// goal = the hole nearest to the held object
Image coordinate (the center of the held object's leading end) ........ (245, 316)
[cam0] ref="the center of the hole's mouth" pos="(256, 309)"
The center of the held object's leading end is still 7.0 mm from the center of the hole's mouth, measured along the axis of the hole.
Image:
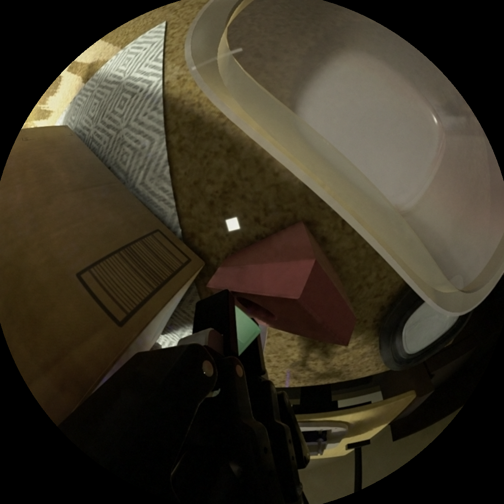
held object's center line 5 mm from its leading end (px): (239, 323)
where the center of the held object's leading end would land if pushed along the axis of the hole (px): (251, 306)
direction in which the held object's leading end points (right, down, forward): [0.66, -0.65, 0.38]
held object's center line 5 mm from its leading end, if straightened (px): (240, 324)
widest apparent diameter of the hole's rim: 46 px
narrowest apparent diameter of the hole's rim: 9 px
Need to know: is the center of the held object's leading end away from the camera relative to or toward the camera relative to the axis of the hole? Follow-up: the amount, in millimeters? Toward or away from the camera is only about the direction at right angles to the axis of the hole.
Can't tell exactly from this view: probably between 10.0 mm toward and 2.0 mm away. A closer look or another angle would help.
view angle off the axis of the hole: 78°
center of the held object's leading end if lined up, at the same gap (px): (250, 319)
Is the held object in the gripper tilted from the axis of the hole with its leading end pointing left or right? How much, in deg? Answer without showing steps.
right, 12°
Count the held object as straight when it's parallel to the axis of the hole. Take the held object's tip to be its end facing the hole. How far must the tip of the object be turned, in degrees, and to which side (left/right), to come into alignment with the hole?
12 degrees, left
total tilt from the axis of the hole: 13°
